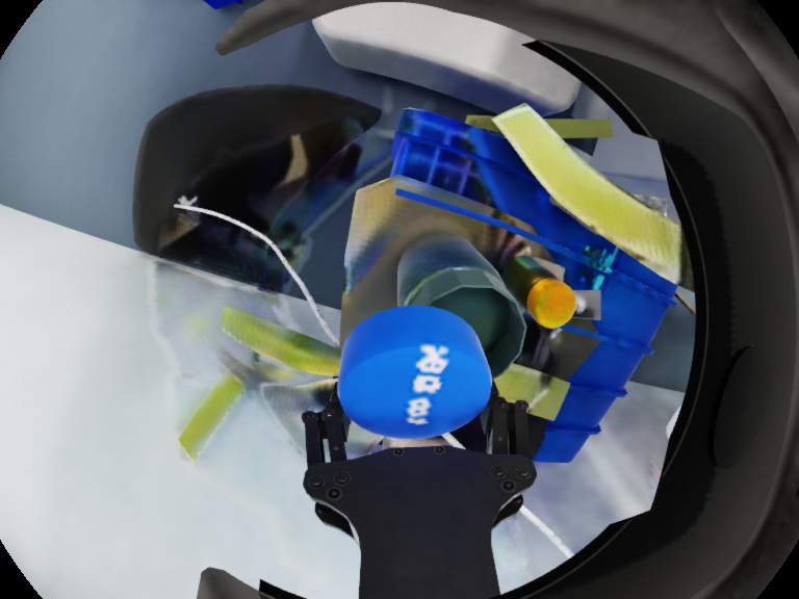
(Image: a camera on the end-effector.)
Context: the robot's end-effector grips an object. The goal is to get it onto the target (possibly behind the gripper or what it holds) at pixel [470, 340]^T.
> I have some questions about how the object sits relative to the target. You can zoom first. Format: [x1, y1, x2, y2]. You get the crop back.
[250, 150, 600, 500]
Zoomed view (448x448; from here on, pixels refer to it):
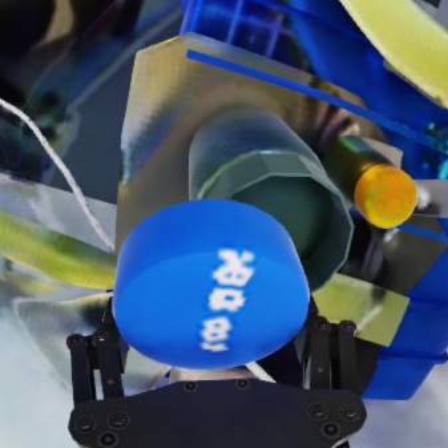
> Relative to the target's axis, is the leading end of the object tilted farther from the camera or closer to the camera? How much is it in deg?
11° closer
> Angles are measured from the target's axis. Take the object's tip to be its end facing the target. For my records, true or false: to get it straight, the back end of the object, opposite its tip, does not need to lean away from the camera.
True
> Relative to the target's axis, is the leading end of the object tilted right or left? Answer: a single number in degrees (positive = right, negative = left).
2
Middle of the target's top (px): (281, 244)
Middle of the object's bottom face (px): (207, 270)
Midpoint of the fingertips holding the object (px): (209, 302)
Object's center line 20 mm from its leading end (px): (210, 307)
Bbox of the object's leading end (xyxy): [118, 198, 294, 324]
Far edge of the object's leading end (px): (225, 322)
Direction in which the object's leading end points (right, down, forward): [-0.03, -0.56, 0.83]
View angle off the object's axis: 45°
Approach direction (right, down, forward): [-0.01, -0.39, 0.92]
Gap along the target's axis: 9 mm
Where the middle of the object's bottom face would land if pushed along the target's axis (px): (206, 259)
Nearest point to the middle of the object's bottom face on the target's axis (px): (286, 255)
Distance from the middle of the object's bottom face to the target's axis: 33 mm
